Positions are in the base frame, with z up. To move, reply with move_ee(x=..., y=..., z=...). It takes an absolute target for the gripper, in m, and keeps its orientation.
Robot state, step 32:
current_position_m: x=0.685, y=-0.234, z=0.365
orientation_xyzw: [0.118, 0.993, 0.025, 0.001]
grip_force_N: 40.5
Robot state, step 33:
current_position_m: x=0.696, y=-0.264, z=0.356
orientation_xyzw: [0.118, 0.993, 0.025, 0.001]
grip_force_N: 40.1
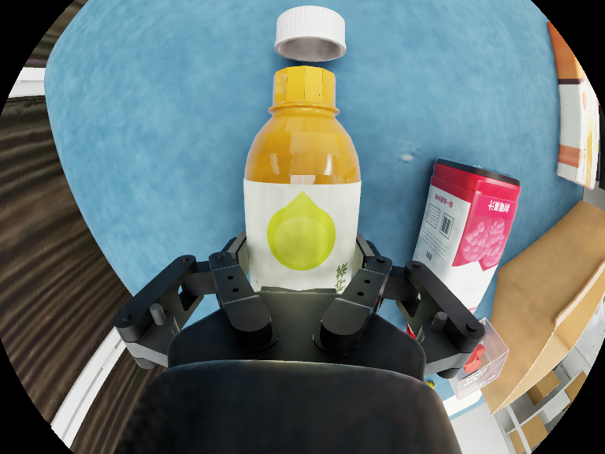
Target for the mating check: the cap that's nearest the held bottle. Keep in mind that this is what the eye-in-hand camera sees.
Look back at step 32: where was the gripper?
x=0.685, y=-0.234, z=0.365
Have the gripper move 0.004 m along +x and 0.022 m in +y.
move_ee(x=0.700, y=-0.242, z=0.356)
